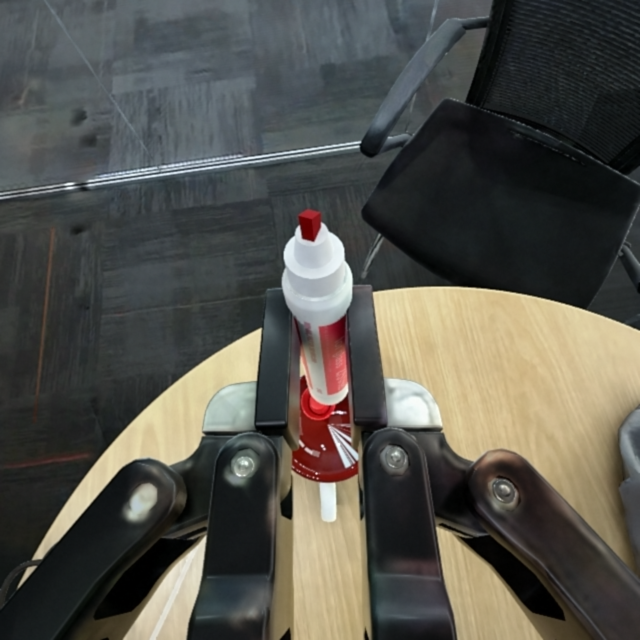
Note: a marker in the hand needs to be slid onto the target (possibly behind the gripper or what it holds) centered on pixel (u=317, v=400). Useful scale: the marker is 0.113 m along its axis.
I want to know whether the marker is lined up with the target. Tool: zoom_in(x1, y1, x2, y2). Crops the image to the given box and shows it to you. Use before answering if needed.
zoom_in(280, 330, 380, 430)
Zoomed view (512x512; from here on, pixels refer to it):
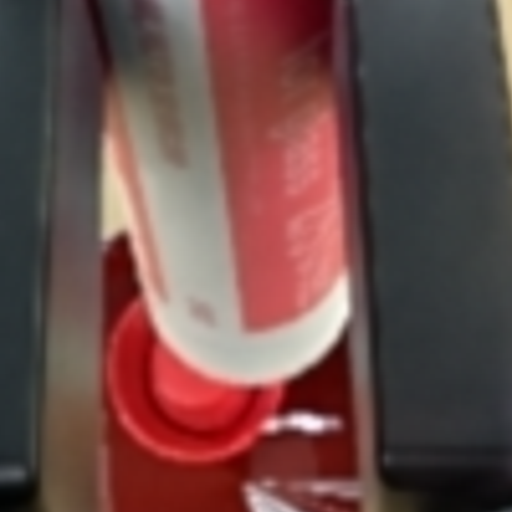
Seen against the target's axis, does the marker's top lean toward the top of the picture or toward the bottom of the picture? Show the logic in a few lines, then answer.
Leading end at (250, 285)
50 mm back along its center line: (225, 69)
If it were straight, that would be at (230, 179)
The difference has a component of 111.3 px toward the top of the picture
At about 15.21 px/mm, that's 111.3 / 15.21 = 7.3 mm
Its top leans asin(7.3 / 50) = 8° that way, so its leading end points toward the bottom of the picture
Answer: Up
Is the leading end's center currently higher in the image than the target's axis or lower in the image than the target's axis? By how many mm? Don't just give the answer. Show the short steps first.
Leading end at (250, 285), target at (193, 363)
Gap along the axis ≈ 27.3 mm
Pushed straight on, it lands at (256, 320)
Its miss has a component of 42.1 px toward the top of the picture
Scale that way ≈ 9.88 px/mm
Offset = 42.1 / 9.88 = 4.3 mm
Answer: Higher, 4.3 mm
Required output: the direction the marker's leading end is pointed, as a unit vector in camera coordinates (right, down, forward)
[0.05, 0.44, 0.90]
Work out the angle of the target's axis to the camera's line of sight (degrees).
6°
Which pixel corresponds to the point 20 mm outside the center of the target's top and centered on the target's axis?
(181, 342)
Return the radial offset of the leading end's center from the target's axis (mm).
7.8 mm
